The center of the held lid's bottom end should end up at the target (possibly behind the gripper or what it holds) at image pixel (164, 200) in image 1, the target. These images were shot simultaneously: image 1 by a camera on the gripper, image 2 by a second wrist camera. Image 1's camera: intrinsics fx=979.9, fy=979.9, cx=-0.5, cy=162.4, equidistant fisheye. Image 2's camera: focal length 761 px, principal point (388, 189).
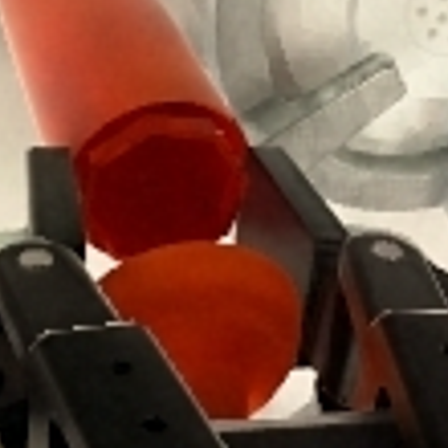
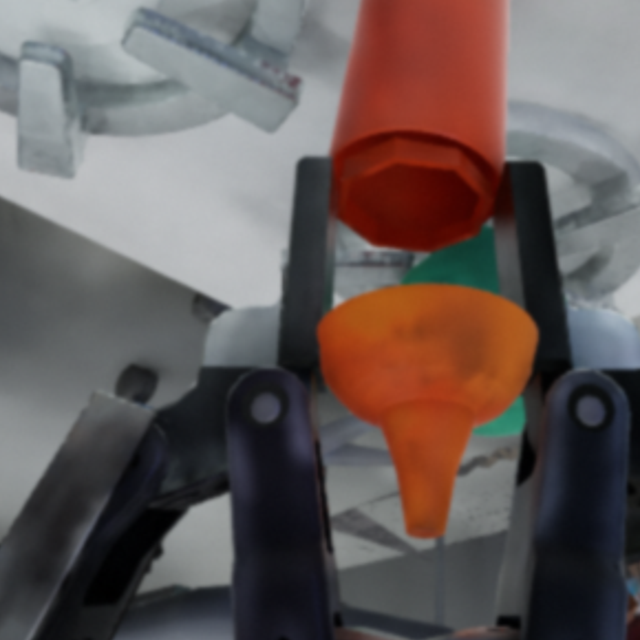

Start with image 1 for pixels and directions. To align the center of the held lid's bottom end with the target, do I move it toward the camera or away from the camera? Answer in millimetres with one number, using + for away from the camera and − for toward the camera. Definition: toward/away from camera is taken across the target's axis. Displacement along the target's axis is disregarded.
-2
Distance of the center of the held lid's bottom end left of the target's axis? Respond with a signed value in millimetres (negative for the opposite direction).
3
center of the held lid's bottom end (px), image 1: (183, 331)
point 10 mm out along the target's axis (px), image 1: (176, 236)
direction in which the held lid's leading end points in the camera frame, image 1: [-0.01, -0.56, 0.83]
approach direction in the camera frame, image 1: [-0.06, -0.55, 0.83]
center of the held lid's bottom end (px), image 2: (425, 340)
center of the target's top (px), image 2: (413, 209)
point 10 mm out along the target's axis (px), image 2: (412, 253)
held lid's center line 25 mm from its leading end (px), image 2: (433, 502)
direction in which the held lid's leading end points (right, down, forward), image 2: [-0.01, -0.77, 0.63]
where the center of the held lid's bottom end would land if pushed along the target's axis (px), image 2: (427, 199)
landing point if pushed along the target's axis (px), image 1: (148, 215)
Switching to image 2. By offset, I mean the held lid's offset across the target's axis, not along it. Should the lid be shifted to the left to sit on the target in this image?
Yes
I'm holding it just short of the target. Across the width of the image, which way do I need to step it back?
To the left.
